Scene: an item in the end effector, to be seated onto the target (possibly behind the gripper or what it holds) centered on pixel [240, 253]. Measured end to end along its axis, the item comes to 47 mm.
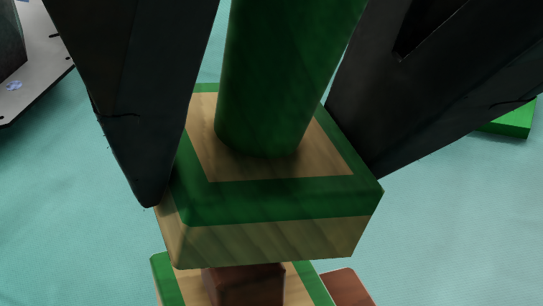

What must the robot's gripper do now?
Swing the item's upper end 14° left and 3° closer to the camera, pivoting on its leading end. Shift the item 0.7 mm right and 3.5 mm closer to the camera. Then push it straight on.
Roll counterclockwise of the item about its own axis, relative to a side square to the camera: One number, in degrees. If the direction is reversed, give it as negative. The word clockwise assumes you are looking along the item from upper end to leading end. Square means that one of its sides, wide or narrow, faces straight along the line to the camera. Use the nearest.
+29
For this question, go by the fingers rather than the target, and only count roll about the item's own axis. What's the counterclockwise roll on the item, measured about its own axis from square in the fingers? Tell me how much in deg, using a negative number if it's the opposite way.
0
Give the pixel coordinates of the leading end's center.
(234, 201)
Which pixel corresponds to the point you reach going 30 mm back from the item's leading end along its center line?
(279, 54)
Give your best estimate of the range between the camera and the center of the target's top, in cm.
12.3 cm
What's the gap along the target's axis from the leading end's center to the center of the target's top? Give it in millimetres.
10.2 mm
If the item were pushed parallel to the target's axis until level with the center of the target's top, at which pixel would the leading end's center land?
(236, 239)
